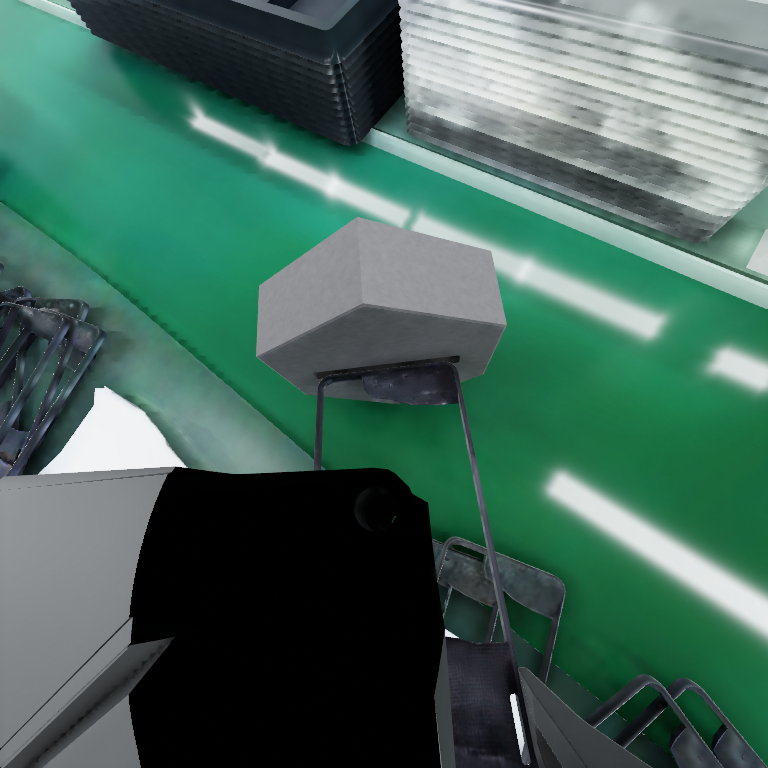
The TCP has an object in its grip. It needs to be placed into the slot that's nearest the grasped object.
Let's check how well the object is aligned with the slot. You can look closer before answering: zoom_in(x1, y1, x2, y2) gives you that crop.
zoom_in(240, 220, 490, 470)
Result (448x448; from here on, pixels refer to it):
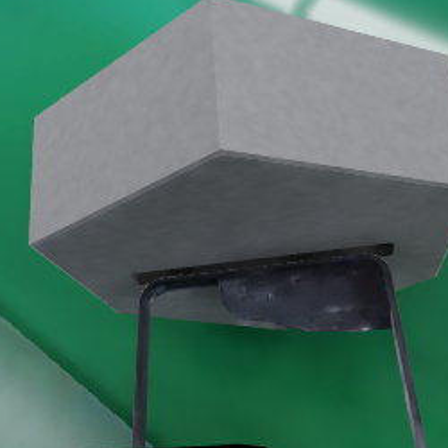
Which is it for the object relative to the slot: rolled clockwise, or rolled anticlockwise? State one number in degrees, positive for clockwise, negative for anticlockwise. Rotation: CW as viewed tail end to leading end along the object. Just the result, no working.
1
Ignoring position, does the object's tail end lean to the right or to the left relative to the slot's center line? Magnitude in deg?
Left, 1 degree
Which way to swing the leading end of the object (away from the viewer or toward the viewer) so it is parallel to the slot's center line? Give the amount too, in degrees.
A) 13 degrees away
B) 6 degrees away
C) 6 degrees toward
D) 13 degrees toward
D
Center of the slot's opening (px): [261, 264]
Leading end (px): [262, 269]
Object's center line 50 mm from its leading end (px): [273, 422]
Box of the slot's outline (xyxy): [129, 242, 395, 284]
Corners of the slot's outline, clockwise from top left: [129, 274], [395, 242], [392, 255], [140, 284]
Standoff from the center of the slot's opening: 1.6 mm
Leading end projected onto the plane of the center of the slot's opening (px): [262, 264]
